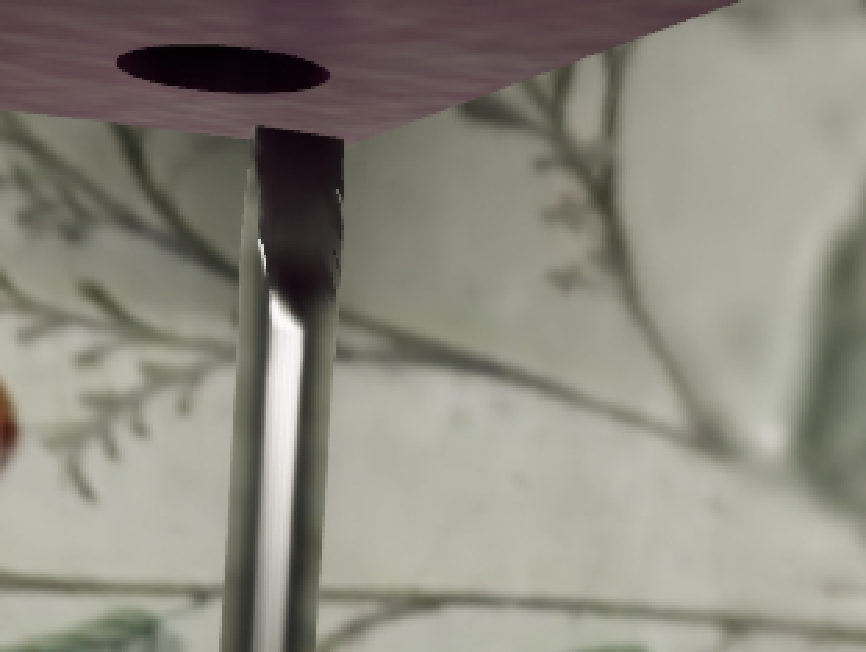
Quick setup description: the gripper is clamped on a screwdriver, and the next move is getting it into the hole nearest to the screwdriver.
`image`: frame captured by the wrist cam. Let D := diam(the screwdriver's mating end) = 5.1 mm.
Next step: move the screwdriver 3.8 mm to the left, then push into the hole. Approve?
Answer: Yes. It's already straight, so go ahead.
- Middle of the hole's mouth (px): (223, 70)
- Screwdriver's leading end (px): (298, 132)
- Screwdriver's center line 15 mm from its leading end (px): (281, 435)
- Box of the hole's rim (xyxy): [116, 44, 330, 93]
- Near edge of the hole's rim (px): (221, 45)
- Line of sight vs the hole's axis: 78°
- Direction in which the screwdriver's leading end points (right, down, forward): [0.06, -1.00, -0.02]
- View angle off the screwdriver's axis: 79°
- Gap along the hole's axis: 2.7 mm
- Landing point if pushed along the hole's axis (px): (300, 77)
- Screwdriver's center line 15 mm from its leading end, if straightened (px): (288, 435)
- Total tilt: 2°
